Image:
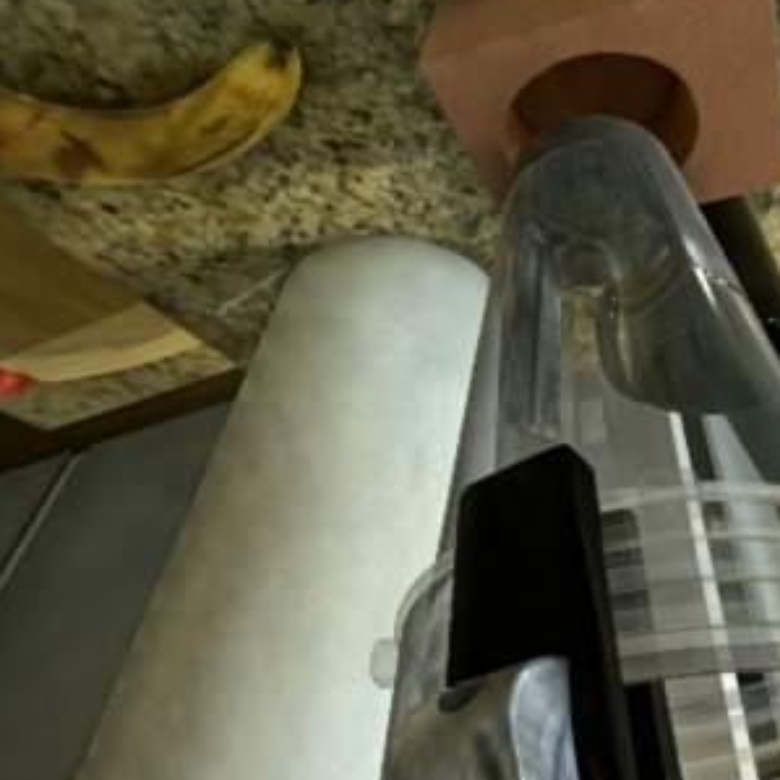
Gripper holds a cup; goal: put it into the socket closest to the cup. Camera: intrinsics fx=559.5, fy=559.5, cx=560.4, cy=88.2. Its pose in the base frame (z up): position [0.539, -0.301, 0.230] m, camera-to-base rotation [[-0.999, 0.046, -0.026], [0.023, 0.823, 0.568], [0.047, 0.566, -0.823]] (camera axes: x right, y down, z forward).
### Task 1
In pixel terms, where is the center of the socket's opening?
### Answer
[601, 136]
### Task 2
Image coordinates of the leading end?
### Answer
[590, 183]
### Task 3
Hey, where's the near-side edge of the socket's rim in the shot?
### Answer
[589, 51]
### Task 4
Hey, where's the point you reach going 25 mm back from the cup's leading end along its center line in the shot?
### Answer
[597, 224]
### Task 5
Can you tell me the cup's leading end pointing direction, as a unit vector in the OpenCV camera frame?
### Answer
[-0.05, -0.48, 0.88]
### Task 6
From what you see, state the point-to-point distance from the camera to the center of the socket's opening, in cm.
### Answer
22.8 cm
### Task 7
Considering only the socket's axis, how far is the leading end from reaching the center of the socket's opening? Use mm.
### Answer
6.2 mm
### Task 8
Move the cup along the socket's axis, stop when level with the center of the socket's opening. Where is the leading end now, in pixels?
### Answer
[589, 172]
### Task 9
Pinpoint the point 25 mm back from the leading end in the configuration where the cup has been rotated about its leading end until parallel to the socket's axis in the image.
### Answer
[596, 229]
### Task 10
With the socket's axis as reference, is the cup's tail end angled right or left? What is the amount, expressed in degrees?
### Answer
1.1° right
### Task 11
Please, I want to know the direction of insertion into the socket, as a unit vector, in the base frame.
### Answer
[0.00, 0.00, -1.00]
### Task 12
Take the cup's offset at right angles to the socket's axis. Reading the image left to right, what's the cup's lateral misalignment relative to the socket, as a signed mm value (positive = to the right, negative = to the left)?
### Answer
-7.0 mm
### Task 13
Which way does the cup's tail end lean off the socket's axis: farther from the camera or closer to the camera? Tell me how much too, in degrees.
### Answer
5.9° closer
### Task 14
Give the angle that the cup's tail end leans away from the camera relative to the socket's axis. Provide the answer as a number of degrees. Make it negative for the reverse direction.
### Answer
-5.9
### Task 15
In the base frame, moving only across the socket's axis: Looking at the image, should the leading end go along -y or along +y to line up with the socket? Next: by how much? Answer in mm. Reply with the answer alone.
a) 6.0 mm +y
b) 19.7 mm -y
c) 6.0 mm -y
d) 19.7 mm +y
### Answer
b
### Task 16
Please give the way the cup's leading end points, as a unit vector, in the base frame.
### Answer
[0.01, 0.10, -0.99]
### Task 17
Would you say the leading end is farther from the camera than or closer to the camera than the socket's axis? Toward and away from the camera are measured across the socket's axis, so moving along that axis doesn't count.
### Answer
farther
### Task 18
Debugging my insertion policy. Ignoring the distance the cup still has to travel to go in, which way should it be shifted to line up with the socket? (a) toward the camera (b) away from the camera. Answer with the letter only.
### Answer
a
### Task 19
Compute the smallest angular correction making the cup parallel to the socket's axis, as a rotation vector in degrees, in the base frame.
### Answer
[-6, 0, 0]
